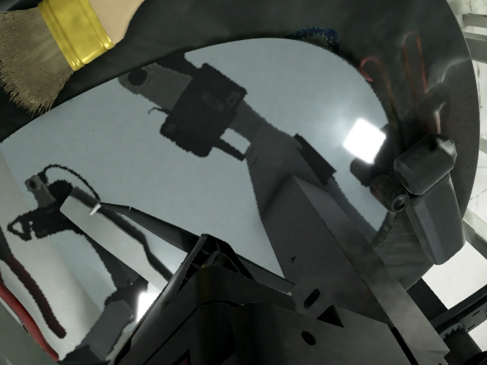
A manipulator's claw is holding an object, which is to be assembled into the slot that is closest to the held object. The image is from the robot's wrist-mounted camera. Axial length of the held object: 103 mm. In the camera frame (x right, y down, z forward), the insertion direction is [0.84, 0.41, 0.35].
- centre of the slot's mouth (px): [311, 299]
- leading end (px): [290, 288]
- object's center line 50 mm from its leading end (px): [207, 251]
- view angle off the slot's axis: 50°
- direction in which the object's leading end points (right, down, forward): [0.80, 0.50, 0.33]
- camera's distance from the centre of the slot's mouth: 17.7 cm
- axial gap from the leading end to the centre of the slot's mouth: 12.6 mm
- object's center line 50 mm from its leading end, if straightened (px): [202, 261]
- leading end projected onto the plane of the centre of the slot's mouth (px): [309, 293]
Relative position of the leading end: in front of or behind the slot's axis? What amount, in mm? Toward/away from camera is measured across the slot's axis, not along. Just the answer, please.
behind, 3.3 mm
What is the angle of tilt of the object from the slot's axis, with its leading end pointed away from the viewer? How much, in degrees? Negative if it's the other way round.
+1
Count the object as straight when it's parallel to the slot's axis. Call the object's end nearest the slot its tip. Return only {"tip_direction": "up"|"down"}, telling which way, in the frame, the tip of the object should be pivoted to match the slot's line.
{"tip_direction": "up"}
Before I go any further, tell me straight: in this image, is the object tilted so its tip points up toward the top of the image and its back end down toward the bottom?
No
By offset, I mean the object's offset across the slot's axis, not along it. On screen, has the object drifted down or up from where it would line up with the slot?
Up
